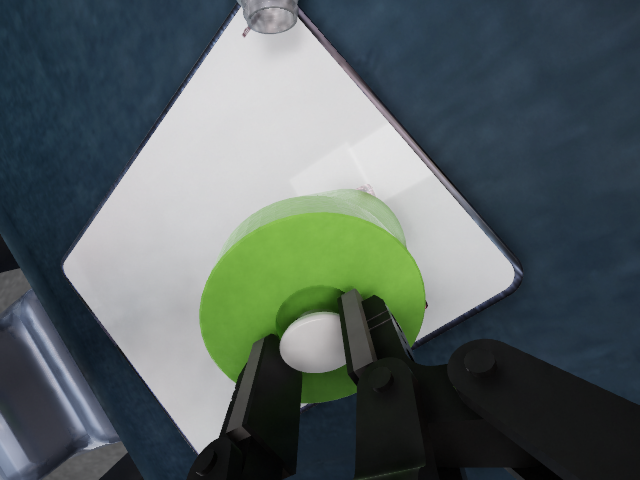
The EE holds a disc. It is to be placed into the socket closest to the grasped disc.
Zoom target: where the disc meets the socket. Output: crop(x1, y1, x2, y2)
crop(230, 250, 370, 390)
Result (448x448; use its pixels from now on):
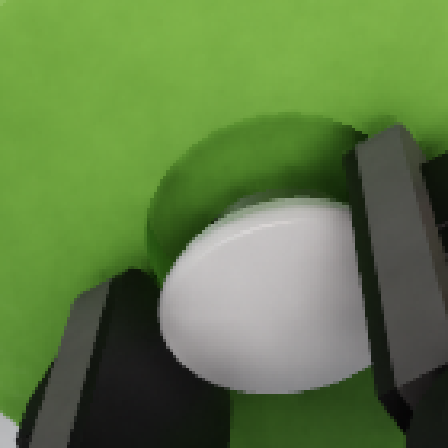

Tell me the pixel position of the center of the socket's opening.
(279, 229)

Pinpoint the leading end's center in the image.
(281, 248)

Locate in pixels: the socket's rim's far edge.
(298, 331)

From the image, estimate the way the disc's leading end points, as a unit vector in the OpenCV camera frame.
[-0.13, -0.51, 0.85]

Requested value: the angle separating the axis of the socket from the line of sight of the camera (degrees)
37

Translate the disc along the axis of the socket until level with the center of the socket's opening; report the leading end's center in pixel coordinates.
(278, 229)

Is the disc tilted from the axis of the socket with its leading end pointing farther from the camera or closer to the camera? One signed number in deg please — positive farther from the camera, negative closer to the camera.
-9

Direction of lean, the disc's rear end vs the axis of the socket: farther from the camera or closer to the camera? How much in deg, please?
9 deg farther

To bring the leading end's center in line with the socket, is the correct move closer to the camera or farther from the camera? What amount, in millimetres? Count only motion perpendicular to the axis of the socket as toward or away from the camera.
0 mm

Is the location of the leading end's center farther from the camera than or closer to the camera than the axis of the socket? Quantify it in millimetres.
0 mm
